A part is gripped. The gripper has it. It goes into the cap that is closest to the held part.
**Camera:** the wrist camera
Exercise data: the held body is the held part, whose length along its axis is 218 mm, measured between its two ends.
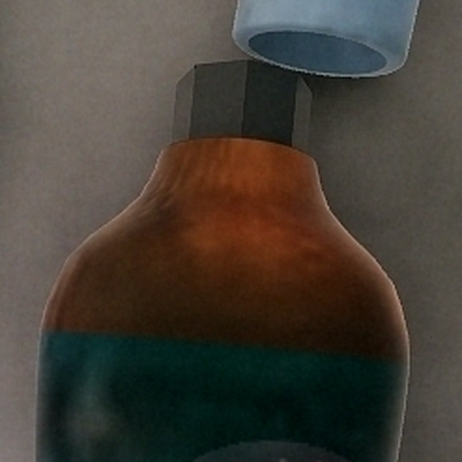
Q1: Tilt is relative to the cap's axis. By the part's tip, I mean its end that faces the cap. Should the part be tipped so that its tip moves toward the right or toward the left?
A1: Its tip should move toward the right.
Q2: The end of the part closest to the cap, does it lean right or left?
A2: It leans left.
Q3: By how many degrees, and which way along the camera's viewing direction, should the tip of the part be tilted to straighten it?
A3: 10° toward the camera
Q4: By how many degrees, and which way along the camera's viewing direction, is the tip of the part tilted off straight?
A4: 10° away from the camera
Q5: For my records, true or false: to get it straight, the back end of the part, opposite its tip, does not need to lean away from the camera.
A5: False
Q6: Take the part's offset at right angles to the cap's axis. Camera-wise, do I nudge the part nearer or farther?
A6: nearer
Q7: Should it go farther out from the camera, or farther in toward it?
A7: Farther in toward the camera, 5.6 mm.
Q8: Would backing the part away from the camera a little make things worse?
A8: Yes
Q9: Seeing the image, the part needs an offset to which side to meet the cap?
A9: The right
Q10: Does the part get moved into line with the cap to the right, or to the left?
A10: right
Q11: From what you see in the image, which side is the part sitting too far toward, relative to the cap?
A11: The left
